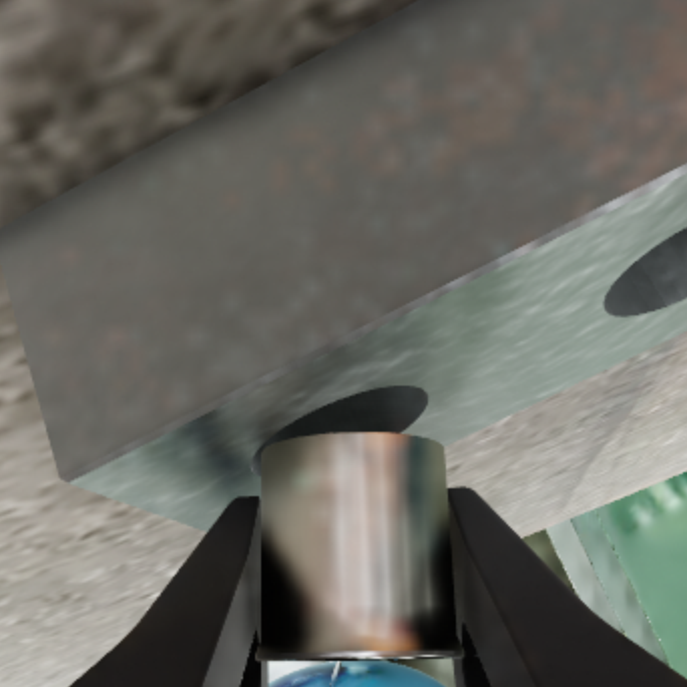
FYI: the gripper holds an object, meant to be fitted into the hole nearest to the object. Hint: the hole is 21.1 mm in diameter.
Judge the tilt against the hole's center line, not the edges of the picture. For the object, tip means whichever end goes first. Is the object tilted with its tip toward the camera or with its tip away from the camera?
It's tilted 4.8° with its tip toward the camera.
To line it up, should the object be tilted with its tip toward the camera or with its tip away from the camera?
Tilt it 4.8° with its tip away from the camera.
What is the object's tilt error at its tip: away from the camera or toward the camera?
The tip is off by 4.8° toward the camera.
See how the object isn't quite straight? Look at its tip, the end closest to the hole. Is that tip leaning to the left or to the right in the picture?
Right
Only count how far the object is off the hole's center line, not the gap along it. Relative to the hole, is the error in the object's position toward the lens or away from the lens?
Toward the lens
